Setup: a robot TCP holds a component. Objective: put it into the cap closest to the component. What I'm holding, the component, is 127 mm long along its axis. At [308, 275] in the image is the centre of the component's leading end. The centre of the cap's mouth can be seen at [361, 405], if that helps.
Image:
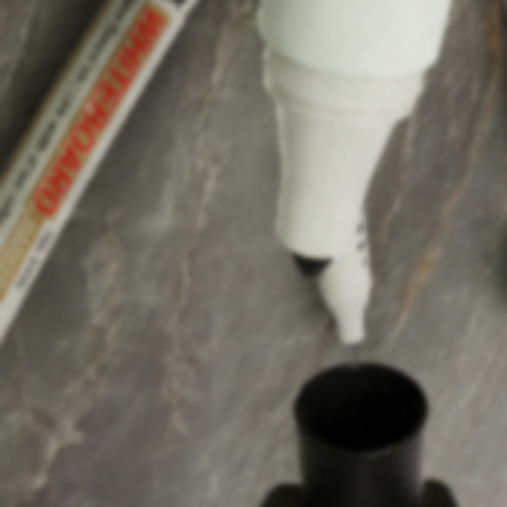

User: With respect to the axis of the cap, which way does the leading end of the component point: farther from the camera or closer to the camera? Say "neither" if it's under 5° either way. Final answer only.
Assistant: farther
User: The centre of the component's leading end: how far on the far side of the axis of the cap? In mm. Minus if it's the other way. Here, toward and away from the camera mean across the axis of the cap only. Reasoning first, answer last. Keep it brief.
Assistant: Leading end at [308, 275], cap at [361, 405]
Gap along the axis ≈ 17.4 mm
Pushed straight in, it lands at [317, 411]
Its miss has a component of 3.9 px closer to the camera
Scale that way ≈ 6.67 px/mm
Offset = 3.9 / 6.67 = 0.6 mm
Answer: -0.6
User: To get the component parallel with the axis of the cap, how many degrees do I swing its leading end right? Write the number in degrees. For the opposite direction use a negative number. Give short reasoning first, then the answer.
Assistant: Leading end at [308, 275]
20 mm back along its center line: [341, 80]
If it were straight, that would be at [297, 66]
The difference has a component of 43.9 px right
At about 12.84 px/mm, that's 43.9 / 12.84 = 3.4 mm
Its back end leans asin(3.4 / 20) = 10° that way, so its leading end points left
Answer: 10
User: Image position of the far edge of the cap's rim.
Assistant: [358, 366]
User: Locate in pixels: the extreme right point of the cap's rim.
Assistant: [420, 402]
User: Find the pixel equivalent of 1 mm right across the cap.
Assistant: 9.6
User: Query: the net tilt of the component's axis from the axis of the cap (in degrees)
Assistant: 12
